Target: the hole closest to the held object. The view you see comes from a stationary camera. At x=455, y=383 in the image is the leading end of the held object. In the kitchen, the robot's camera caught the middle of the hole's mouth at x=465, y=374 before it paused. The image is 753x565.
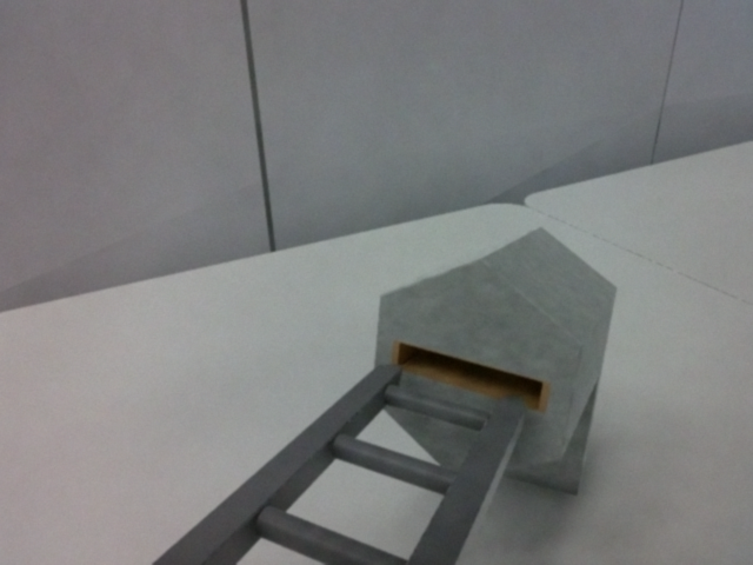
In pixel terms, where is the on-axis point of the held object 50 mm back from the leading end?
x=366, y=500
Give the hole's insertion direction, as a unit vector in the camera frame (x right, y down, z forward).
[0.48, -0.21, 0.86]
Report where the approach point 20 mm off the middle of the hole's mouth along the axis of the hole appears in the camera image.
x=432, y=406
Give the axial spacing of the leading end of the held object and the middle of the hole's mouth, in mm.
2.8 mm
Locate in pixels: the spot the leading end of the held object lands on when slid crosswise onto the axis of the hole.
x=461, y=378
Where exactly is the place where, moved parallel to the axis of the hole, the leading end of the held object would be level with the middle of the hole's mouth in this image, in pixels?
x=459, y=379
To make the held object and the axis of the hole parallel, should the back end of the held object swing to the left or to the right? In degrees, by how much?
left, 4 deg
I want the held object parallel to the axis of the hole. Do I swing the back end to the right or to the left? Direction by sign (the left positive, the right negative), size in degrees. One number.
4
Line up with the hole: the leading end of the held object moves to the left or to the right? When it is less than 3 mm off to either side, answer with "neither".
neither
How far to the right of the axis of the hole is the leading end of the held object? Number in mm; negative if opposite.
-1.4
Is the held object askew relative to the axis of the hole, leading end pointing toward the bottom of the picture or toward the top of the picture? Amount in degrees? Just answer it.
up, 1 deg
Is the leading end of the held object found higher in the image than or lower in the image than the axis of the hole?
lower
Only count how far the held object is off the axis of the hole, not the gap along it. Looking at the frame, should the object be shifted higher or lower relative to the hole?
Higher
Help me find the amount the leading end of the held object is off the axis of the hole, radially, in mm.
2.1 mm
